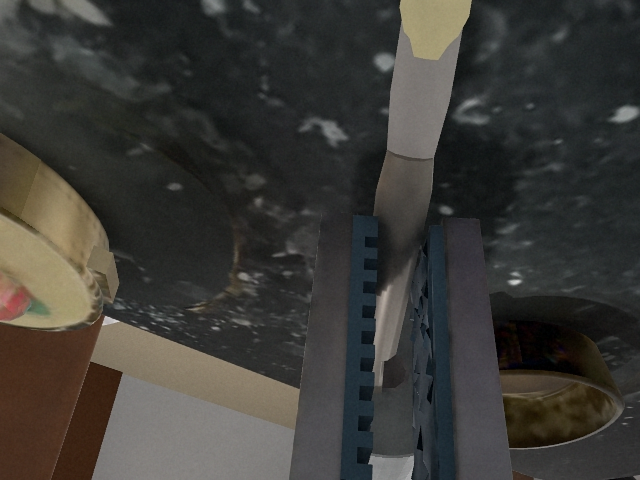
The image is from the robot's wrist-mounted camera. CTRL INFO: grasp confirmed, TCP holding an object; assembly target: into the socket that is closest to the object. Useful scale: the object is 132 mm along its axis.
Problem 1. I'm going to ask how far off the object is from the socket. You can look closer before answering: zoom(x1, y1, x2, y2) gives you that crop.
zoom(270, 300, 420, 450)
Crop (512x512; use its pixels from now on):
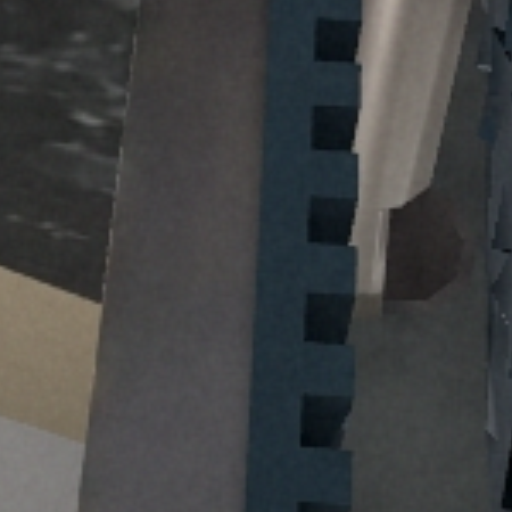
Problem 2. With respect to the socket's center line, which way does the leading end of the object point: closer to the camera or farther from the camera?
closer
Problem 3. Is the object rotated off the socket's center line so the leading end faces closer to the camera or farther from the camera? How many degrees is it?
closer, 4 deg
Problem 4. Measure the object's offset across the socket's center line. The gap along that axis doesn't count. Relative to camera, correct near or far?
Far
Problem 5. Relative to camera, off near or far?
Near
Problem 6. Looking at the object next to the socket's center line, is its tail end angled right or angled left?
left
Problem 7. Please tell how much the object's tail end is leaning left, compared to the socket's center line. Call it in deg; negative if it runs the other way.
2
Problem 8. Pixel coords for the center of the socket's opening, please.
[396, 243]
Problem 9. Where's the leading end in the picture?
[343, 307]
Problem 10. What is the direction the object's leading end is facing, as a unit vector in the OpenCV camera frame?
[-0.01, 0.64, 0.76]
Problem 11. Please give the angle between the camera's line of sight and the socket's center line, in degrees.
24 deg
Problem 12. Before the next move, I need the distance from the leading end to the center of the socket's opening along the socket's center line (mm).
3.5 mm
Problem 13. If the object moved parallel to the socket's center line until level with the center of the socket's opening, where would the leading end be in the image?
[339, 324]
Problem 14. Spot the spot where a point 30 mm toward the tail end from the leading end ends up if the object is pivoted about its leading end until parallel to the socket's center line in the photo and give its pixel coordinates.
[386, 131]
